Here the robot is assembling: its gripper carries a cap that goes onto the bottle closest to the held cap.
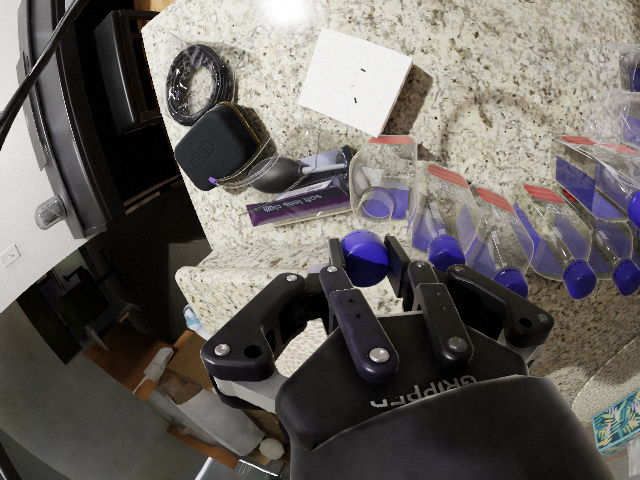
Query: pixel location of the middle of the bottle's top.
(373, 215)

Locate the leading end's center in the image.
(360, 252)

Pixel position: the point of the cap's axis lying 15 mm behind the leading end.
(365, 263)

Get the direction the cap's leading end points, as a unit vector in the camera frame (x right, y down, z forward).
[-0.05, -0.40, 0.92]

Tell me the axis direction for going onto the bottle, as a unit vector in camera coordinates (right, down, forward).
[0.32, -0.51, 0.80]

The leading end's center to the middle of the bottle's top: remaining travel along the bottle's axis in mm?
35.7 mm

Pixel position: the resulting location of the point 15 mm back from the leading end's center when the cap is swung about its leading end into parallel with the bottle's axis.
(355, 266)

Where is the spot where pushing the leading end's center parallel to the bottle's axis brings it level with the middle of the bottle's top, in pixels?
(370, 226)

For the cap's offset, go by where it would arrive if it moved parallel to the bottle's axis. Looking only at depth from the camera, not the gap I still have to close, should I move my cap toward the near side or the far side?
Toward the near side.

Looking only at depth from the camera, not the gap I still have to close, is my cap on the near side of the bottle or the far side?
It's on the far side.

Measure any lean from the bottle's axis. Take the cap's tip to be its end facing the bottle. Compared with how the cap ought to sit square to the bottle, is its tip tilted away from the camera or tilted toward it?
Away from the camera

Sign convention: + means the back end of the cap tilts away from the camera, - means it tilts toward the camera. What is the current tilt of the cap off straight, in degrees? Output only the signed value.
-14.2
